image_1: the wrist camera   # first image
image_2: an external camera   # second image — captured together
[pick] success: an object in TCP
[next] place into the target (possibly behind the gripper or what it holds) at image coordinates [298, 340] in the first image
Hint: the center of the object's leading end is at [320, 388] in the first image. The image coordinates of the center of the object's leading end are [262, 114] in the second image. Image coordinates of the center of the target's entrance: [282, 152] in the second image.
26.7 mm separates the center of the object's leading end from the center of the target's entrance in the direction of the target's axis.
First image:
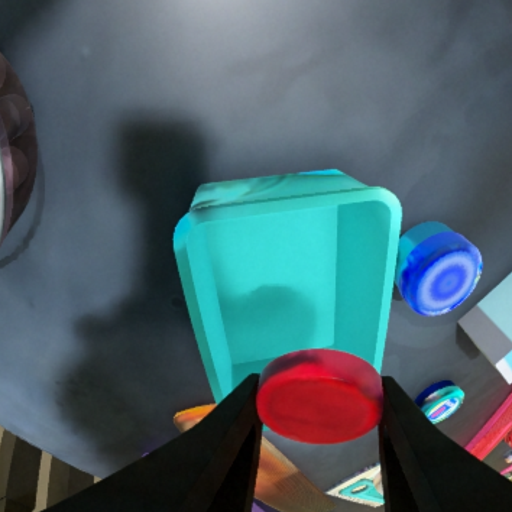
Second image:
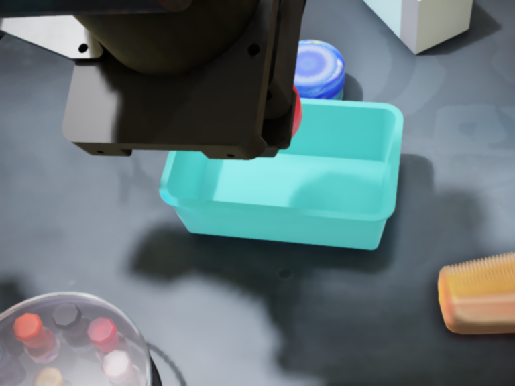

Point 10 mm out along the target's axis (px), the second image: [280, 138]

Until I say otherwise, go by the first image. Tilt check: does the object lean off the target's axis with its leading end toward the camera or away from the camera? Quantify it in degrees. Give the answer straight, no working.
Away, 4°

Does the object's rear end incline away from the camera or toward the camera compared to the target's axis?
Toward
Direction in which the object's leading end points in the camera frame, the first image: [0.00, -0.44, 0.90]
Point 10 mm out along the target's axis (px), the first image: [306, 361]
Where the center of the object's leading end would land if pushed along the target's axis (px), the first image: [296, 327]

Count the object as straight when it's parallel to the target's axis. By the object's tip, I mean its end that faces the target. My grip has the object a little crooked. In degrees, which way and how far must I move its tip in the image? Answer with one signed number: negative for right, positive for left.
18°

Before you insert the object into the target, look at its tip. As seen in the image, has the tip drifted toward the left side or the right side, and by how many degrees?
The right side, 18 degrees

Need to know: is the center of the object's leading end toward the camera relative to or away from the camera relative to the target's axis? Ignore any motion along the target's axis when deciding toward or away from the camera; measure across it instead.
Toward
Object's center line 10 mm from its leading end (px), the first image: [319, 416]
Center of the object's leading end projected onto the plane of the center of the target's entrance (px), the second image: [268, 151]
